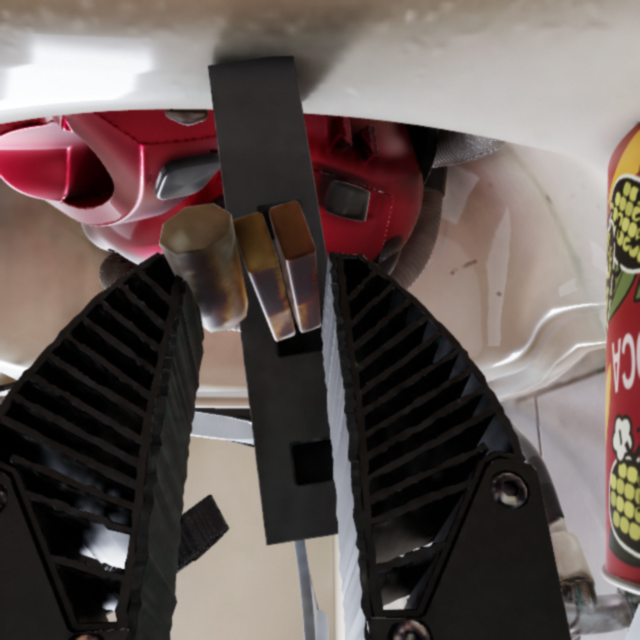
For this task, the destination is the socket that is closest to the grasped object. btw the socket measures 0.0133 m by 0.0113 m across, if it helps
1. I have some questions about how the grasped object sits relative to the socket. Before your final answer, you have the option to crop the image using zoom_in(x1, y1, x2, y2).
zoom_in(230, 230, 360, 360)
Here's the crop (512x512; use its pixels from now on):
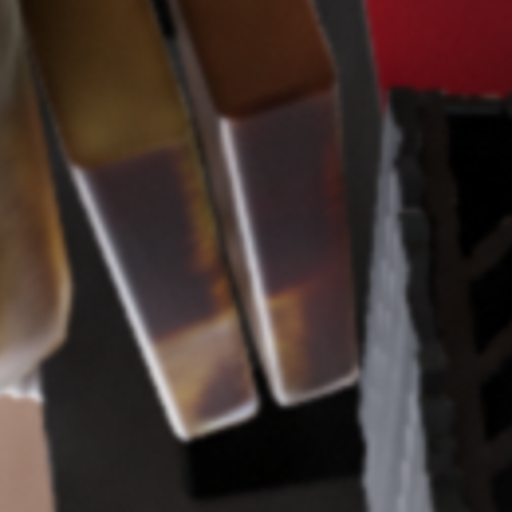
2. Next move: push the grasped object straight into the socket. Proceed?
Not yet. Turn the grasped object 10 deg clockwise, as seen from its rear end. Then guide it straight in.
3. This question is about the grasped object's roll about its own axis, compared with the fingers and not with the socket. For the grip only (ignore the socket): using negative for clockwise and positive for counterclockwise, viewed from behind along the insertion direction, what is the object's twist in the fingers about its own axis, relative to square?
18°
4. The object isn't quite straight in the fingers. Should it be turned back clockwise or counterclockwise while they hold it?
It should be turned back clockwise, 18 degrees.
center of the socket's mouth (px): x=268, y=408
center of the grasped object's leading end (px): x=246, y=341
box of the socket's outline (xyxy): [163, 317, 375, 501]
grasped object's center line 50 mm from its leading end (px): x=181, y=46
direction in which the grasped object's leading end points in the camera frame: [0.01, 0.25, 0.97]
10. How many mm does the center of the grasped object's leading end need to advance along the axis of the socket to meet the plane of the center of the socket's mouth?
Unclear when looking along the axis: roughly 8 to 26 mm. A side view would settle it.
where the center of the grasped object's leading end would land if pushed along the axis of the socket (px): x=265, y=410
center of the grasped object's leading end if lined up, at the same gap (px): x=249, y=339
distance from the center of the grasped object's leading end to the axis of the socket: 0.3 mm
